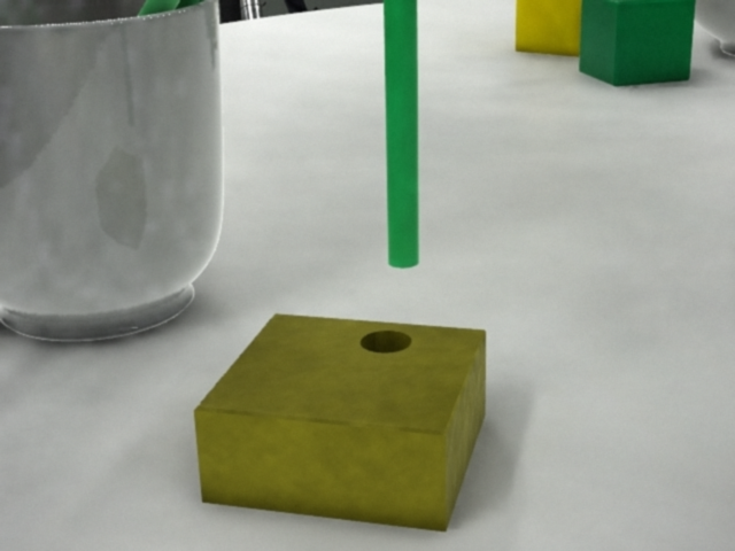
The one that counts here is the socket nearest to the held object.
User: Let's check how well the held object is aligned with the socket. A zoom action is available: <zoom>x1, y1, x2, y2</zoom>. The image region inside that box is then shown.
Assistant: <zoom>290, 120, 560, 390</zoom>
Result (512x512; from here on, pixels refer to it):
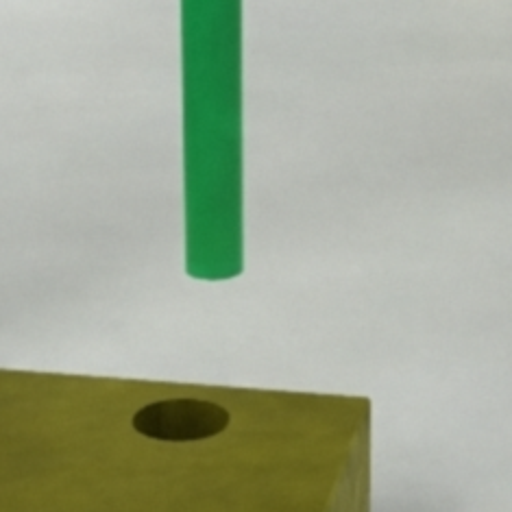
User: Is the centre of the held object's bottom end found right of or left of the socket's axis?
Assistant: right
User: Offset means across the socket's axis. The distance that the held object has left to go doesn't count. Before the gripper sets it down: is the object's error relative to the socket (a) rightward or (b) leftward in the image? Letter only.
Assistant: a
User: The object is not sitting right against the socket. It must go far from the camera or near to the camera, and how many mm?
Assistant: Near to the camera, by 1.0 mm.
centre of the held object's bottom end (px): (214, 268)
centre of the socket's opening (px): (181, 419)
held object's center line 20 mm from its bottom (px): (212, 117)
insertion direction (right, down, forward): [0.03, 0.93, 0.36]
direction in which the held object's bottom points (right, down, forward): [0.03, 0.93, 0.37]
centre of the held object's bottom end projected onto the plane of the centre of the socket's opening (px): (216, 415)
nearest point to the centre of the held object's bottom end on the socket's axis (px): (177, 272)
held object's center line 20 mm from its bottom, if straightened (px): (212, 117)
